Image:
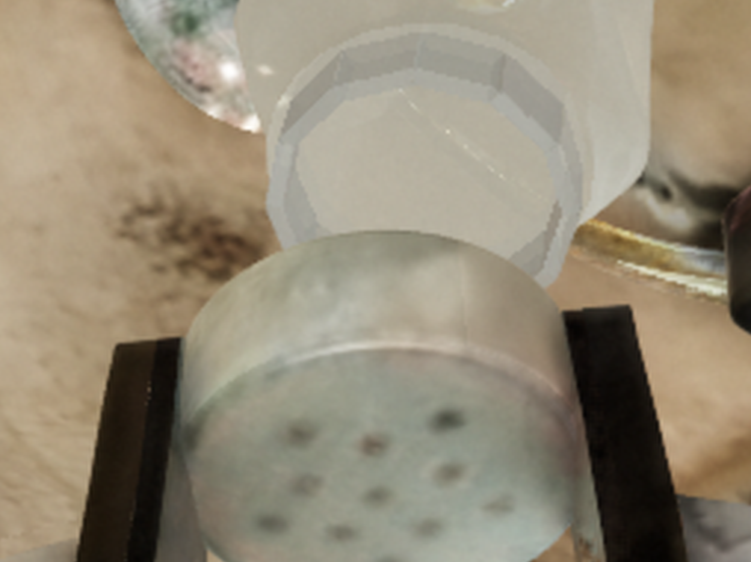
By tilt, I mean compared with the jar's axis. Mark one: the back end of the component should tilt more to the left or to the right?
left
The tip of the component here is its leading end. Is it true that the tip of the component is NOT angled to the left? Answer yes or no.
no
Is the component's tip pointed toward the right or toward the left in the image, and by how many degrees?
Toward the left, 10°
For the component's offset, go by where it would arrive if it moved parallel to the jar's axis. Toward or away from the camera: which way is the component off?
Away from the camera
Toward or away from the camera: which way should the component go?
Toward the camera
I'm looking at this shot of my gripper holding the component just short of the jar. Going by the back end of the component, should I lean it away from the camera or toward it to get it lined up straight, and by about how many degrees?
Toward the camera, 4°
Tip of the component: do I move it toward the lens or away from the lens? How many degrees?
Away from the lens, 4°
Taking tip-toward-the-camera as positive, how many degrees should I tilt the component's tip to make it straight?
-4 degrees
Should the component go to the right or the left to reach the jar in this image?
The right
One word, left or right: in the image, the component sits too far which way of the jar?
left
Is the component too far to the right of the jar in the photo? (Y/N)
N
